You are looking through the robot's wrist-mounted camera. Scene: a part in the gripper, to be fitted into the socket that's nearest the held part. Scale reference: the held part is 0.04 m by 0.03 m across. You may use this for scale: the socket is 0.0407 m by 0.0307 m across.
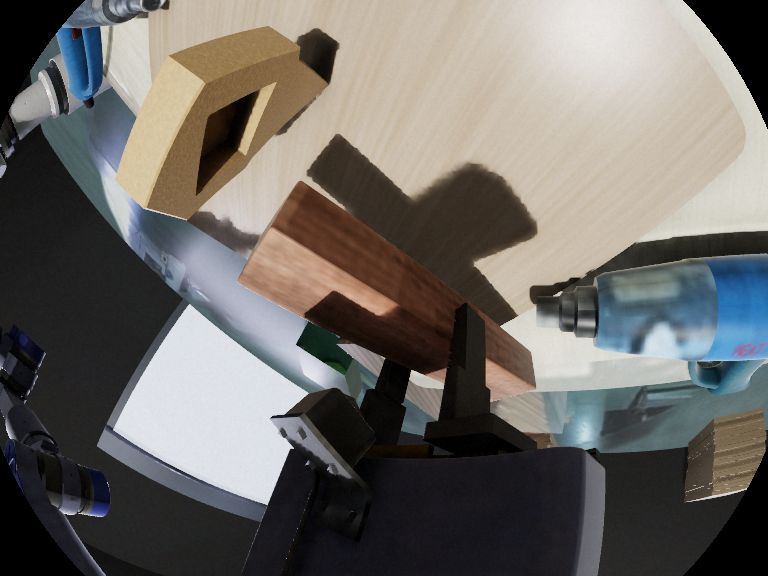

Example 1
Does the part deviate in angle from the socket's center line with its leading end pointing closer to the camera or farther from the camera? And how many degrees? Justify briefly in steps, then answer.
Leading end at (264, 231)
50 mm back along its center line: (362, 291)
If it were straight, that would be at (359, 306)
The difference has a component of 4.9 px farther from the camera
At about 0.7 px/mm, that's 4.9 / 0.7 = 7.0 mm
Its tail end leans asin(7.0 / 50) = 8° that way, so its leading end points closer to the camera
So: 8° closer
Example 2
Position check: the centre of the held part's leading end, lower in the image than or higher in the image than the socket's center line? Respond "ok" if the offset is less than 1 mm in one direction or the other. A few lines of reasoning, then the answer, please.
Leading end at (264, 231), socket at (231, 139)
Gap along the axis ≈ 30.1 mm
Pushed straight in, it lands at (210, 186)
Its miss has a component of 48.9 px down in the image
Scale that way ≈ 2.7 px/mm
Offset = 48.9 / 2.7 = 18.1 mm
So: Lower
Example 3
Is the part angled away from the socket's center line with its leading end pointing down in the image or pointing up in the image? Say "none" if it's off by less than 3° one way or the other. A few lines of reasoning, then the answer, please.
Leading end at (264, 231)
50 mm back along its center line: (362, 291)
If it were straight, that would be at (359, 306)
The difference has a component of 13.7 px up in the image
At about 2.28 px/mm, that's 13.7 / 2.28 = 6.0 mm
Its tail end leans asin(6.0 / 50) = 7° that way, so its leading end points down in the image
So: Down
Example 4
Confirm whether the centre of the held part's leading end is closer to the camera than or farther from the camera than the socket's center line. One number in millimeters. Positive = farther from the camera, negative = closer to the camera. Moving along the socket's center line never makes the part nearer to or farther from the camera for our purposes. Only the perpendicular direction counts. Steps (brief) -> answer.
Leading end at (264, 231), socket at (231, 139)
Gap along the axis ≈ 30.1 mm
Pushed straight in, it lands at (210, 186)
Its miss has a component of 14.3 px farther from the camera
Scale that way ≈ 0.9 px/mm
Offset = 14.3 / 0.9 = 15.9 mm
So: 15.9
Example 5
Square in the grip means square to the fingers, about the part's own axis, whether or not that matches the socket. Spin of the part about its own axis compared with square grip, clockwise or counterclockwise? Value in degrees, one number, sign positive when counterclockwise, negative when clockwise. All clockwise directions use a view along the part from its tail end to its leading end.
-2
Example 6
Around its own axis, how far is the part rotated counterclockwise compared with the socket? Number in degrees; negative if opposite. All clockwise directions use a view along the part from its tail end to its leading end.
-12
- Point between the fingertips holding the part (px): (435, 330)
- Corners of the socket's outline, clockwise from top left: (208, 116), (277, 81), (246, 154), (195, 196)
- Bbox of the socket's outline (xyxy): [195, 81, 277, 196]
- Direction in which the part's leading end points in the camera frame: [-0.75, -0.47, -0.47]
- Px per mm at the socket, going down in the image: 2.9
